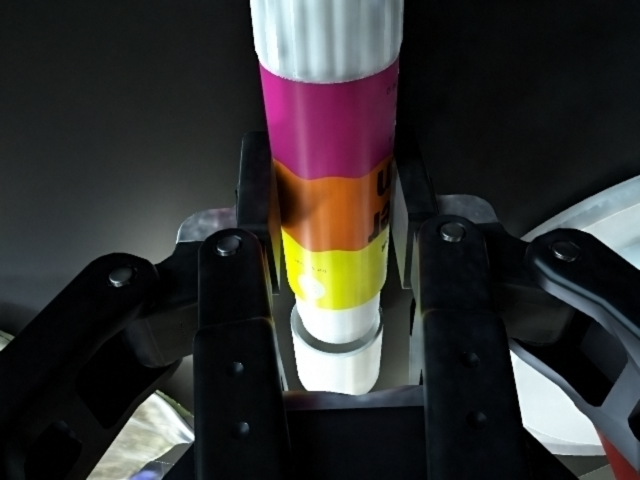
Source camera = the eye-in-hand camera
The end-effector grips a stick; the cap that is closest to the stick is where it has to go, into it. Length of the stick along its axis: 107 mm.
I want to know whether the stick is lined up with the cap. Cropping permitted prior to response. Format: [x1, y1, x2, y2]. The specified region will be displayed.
[180, 70, 520, 410]
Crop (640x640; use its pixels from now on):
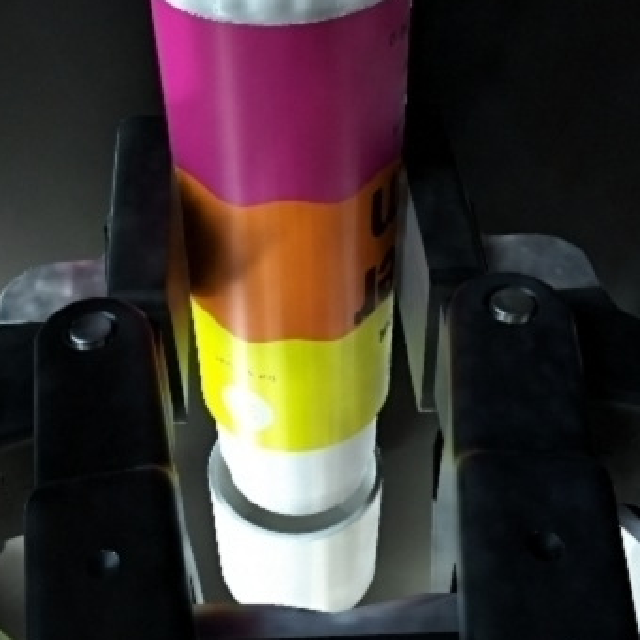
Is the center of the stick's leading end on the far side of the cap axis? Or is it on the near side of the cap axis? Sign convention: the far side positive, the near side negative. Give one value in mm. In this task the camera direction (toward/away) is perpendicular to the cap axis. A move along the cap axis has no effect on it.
0
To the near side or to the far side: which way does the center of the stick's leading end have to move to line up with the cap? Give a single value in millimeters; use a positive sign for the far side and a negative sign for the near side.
0
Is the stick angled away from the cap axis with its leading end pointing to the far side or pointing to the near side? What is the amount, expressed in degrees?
0 deg
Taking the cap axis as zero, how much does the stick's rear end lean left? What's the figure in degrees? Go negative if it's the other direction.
0
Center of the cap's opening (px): x=295, y=465
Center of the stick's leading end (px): x=298, y=458
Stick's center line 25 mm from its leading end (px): x=294, y=358
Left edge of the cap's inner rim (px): x=214, y=467
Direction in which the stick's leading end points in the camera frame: [0.05, 0.72, 0.70]
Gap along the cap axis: 2 mm
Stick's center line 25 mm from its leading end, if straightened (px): x=295, y=359
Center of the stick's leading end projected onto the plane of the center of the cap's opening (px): x=298, y=466
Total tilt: 1 deg
